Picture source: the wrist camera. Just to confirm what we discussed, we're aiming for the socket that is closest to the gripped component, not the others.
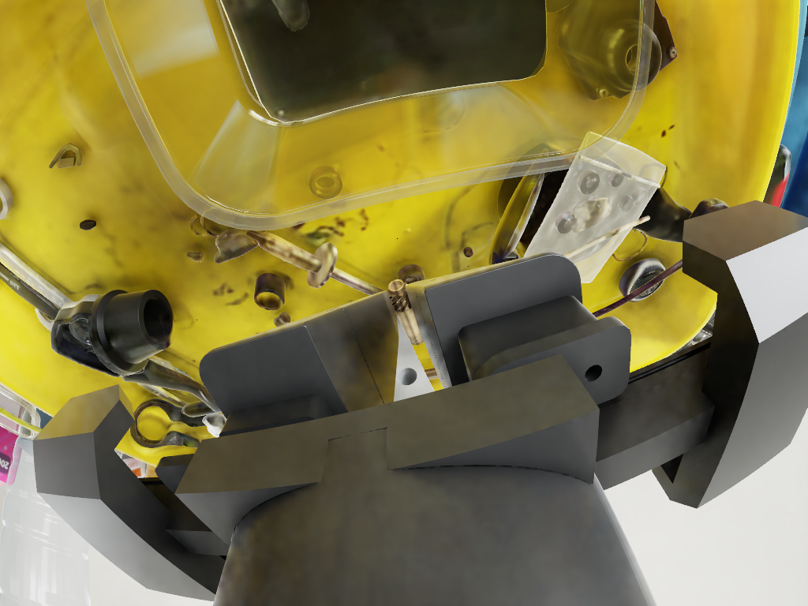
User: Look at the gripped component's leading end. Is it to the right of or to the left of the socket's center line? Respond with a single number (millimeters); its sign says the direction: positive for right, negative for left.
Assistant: 10
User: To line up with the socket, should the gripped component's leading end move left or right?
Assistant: Left
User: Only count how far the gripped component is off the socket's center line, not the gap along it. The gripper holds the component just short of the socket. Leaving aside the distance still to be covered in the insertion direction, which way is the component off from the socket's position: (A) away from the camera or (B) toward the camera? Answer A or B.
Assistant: A
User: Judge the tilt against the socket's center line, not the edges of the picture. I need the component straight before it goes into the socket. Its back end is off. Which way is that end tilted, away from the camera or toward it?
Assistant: Away from the camera.
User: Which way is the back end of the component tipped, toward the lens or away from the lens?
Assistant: Away from the lens
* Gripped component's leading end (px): (417, 338)
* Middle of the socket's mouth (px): (407, 376)
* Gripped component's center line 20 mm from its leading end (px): (405, 308)
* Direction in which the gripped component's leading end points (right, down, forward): [0.25, 0.65, 0.71]
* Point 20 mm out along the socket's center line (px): (395, 353)
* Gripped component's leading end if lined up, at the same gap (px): (401, 364)
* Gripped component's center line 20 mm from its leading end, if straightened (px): (406, 310)
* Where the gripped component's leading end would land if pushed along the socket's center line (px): (422, 351)
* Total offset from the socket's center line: 14 mm
